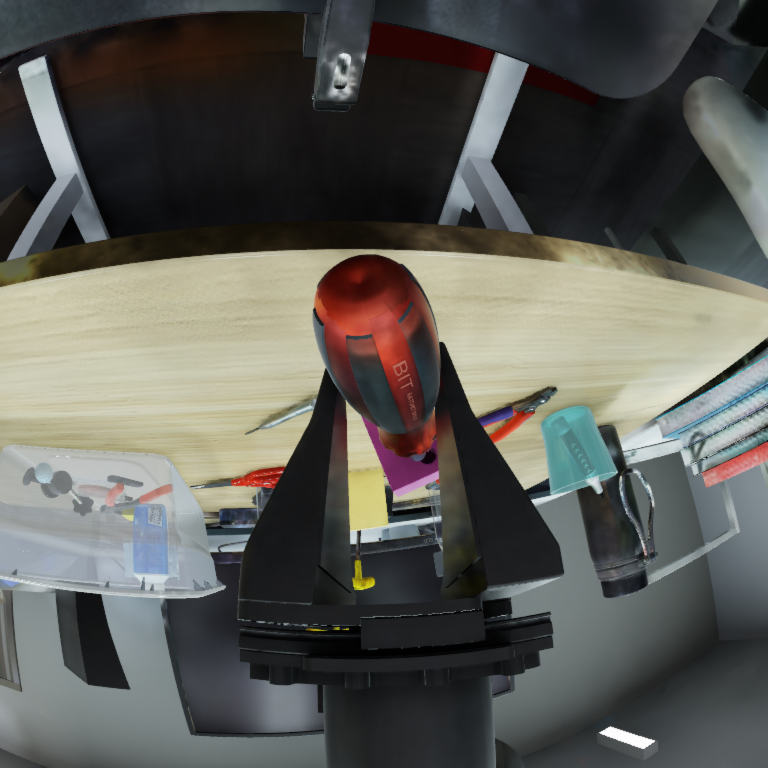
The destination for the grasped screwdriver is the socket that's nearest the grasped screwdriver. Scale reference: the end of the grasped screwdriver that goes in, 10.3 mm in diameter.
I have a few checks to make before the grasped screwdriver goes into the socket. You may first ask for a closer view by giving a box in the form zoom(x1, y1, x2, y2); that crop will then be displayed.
zoom(360, 400, 460, 500)
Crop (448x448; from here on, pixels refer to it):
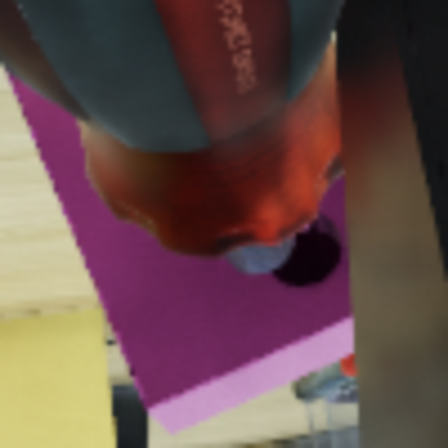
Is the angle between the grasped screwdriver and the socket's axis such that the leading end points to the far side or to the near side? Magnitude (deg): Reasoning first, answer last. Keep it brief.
If it were straight, the grasped screwdriver would be seen about 16° from end-on
It's seen about 14° from end-on
Its rear end leans 16 - 14 = 2° to the near side, so its leading end points to the far side
Final answer: far side, 2°
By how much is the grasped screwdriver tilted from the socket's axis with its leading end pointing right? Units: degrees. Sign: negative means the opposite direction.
-1
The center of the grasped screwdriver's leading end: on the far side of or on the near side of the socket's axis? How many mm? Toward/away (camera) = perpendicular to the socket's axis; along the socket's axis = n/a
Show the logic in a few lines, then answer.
Leading end at (256, 236), socket at (301, 247)
Gap along the axis ≈ 14.6 mm
Pushed straight in, it lands at (267, 263)
Its miss has a component of 2.2 px to the near side
Scale that way ≈ 6.93 px/mm
Offset = 2.2 / 6.93 = 0.3 mm
Final answer: near side, 0.3 mm
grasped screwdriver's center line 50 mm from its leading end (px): (220, 129)
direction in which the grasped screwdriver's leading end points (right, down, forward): [0.15, 0.39, 0.91]
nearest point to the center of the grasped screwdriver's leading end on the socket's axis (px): (292, 219)
